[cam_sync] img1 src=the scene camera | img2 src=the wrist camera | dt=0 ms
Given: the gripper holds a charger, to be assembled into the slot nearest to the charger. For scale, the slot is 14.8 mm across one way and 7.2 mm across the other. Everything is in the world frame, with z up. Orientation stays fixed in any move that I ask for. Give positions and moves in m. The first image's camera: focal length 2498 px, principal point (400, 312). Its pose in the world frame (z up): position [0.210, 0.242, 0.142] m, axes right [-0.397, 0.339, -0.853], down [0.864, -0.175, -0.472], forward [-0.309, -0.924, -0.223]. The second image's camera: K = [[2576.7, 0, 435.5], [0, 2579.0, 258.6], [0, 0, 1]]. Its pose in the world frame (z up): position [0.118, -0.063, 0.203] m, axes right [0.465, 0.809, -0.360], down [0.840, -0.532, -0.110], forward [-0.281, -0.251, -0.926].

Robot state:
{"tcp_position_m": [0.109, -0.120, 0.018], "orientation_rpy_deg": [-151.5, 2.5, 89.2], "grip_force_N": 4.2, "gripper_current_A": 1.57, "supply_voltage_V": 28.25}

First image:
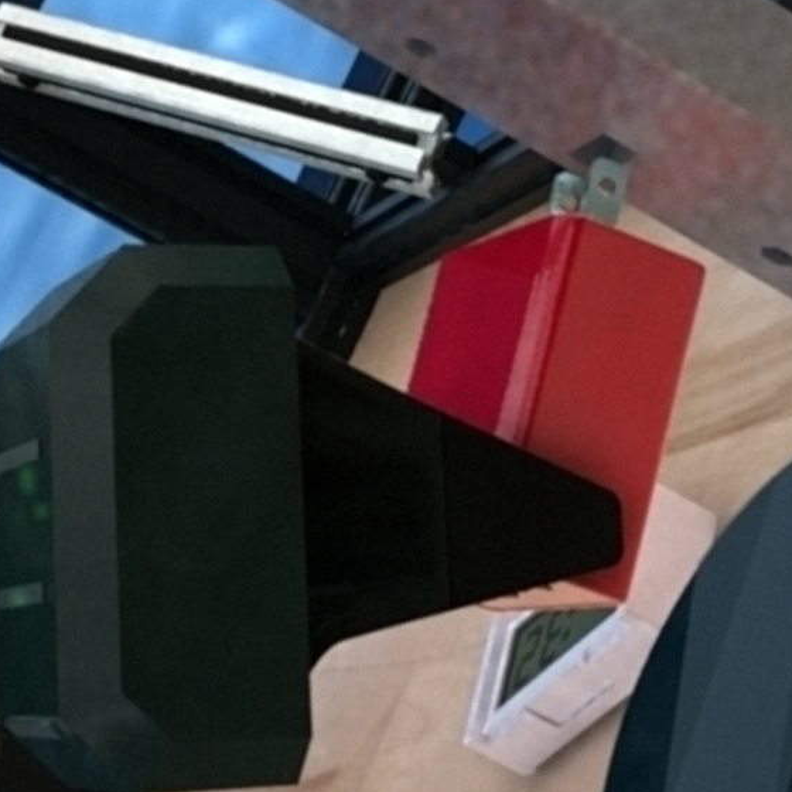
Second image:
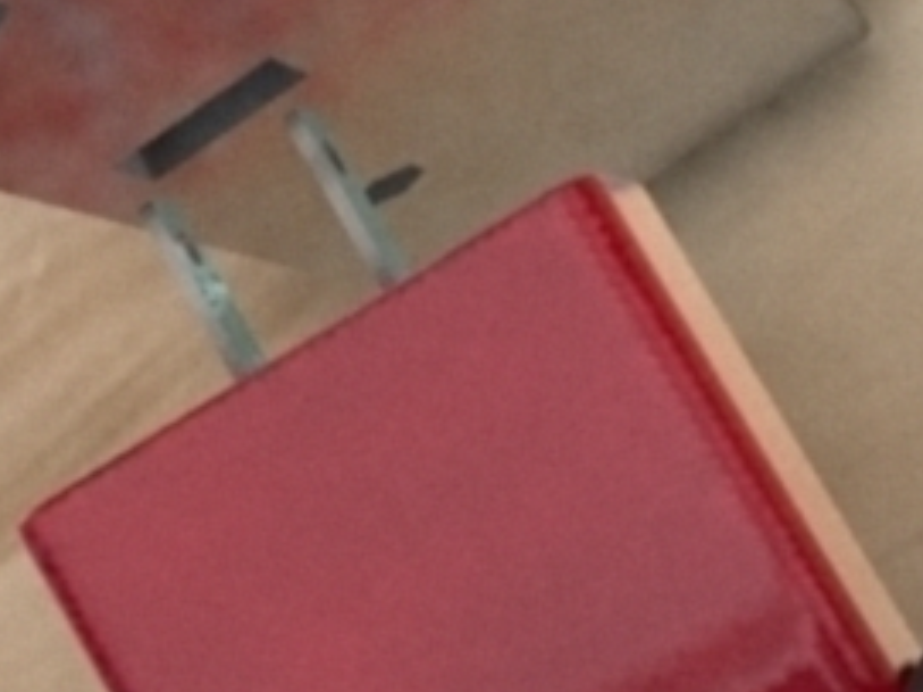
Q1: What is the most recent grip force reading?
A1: 4.2 N
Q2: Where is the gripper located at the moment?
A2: [0.109, -0.120, 0.018]
